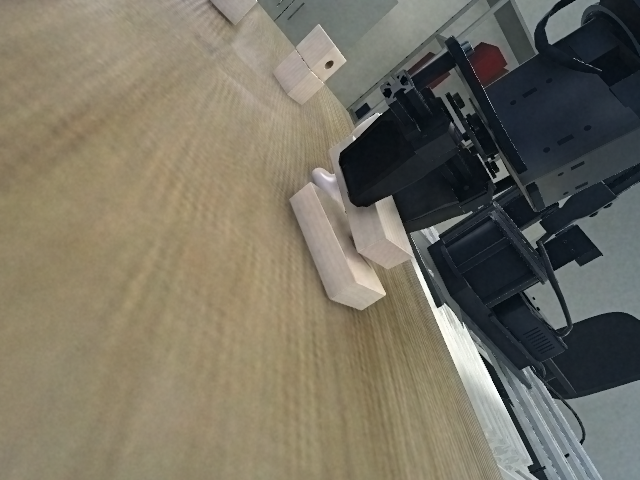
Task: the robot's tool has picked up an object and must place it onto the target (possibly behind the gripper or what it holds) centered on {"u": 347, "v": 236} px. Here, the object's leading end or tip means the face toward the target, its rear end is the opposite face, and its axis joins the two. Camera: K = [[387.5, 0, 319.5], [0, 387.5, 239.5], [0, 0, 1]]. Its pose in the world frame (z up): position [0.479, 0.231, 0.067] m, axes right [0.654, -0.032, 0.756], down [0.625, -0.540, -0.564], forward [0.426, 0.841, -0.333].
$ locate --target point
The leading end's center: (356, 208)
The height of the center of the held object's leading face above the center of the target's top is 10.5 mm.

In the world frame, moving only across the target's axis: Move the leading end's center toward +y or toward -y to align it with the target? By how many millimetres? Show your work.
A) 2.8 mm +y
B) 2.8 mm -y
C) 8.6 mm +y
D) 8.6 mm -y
Move toward the bottom of the picture ≈ 8.2 mm, along [0.89, -0.46, 0.00]
Move away from the viewer ≈ -5.4 mm, along [0.46, 0.89, 0.00]
y: 8.2 × -0.46 + -5.4 × 0.89 = -8.6 mm
Final answer: D
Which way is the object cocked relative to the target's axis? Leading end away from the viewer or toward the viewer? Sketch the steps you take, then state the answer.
If it were straight, the object would be seen about 78° from end-on
It's seen about 72° from end-on
Its rear end leans 78 - 72 = 6° toward the viewer, so its leading end points away from the viewer
Final answer: away
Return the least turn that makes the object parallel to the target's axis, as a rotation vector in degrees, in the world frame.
[-8, -3, 0]
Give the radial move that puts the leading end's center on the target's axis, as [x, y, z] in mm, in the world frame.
[4.7, -8.6, 0.0]
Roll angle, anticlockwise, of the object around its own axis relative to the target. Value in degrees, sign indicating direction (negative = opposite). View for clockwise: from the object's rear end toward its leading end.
-1
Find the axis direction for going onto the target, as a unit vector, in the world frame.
[0.00, 0.00, -1.00]
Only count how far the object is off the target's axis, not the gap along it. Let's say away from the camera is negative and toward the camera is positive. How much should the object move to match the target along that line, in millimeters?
+5.4 mm
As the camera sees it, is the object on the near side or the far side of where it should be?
the far side
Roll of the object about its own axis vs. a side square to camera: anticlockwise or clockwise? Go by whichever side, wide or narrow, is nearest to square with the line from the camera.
clockwise
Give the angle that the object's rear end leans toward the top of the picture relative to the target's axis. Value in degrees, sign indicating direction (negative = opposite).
-7
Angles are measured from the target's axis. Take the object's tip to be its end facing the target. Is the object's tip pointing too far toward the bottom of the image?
No
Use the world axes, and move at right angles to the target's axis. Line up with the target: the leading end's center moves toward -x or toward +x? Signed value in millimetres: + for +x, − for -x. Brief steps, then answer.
Move toward the bottom of the picture ≈ 8.2 mm, along [0.89, -0.46, 0.00]
Move away from the viewer ≈ -5.4 mm, along [0.46, 0.89, 0.00]
x: 8.2 × 0.89 + -5.4 × 0.46 = 4.8 mm
Final answer: 4.8
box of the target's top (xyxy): [310, 180, 387, 295]
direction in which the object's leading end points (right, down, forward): [-0.79, 0.44, 0.43]
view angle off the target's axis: 74°
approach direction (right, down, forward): [-0.76, 0.56, 0.33]
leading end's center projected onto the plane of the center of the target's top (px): (340, 221)
